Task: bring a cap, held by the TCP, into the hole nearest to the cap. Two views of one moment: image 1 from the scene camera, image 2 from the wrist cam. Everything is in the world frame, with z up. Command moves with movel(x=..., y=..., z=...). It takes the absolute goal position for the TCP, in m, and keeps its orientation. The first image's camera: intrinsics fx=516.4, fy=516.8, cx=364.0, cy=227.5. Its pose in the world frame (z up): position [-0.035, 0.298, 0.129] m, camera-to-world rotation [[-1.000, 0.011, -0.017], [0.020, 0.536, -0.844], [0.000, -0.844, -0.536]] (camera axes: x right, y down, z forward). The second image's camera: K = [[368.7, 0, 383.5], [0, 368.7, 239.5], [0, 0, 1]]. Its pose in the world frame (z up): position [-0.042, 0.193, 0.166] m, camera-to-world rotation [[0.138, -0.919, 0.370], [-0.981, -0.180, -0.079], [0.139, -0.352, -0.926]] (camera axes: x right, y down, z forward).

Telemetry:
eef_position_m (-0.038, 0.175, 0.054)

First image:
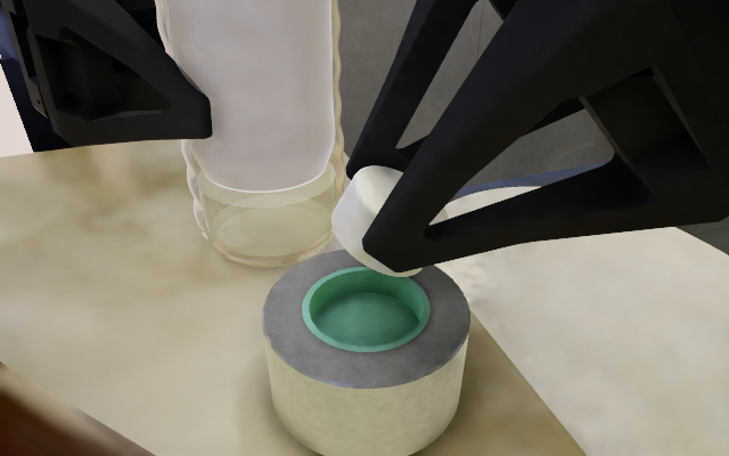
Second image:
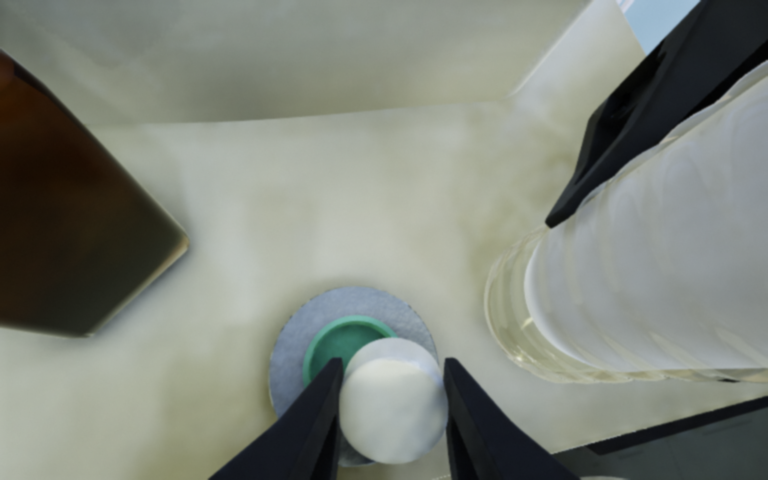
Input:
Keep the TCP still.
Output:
movel(x=-0.038, y=0.175, z=0.054)
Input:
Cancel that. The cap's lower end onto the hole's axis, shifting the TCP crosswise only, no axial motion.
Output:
movel(x=-0.034, y=0.186, z=0.054)
